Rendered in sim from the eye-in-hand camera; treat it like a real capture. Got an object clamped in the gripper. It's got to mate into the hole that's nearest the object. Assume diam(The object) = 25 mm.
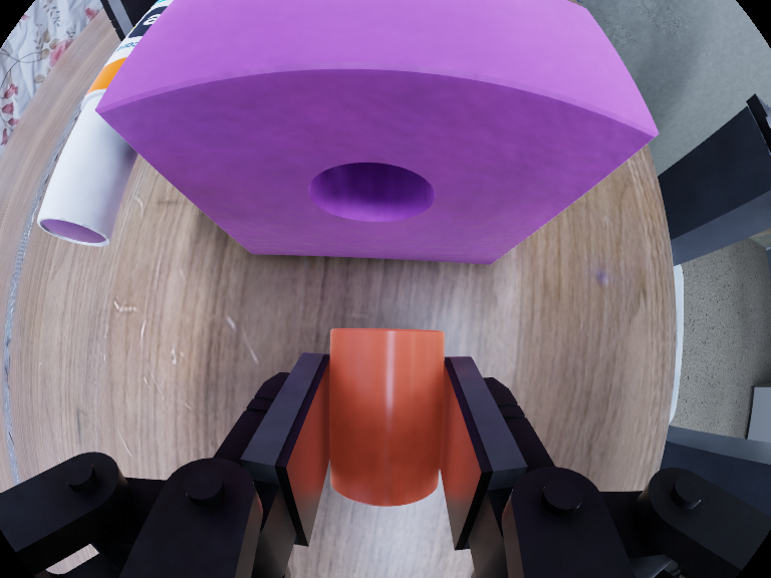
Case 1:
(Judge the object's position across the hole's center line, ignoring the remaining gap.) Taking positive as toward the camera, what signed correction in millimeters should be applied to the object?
+2.7 mm
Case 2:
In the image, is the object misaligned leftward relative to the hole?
No
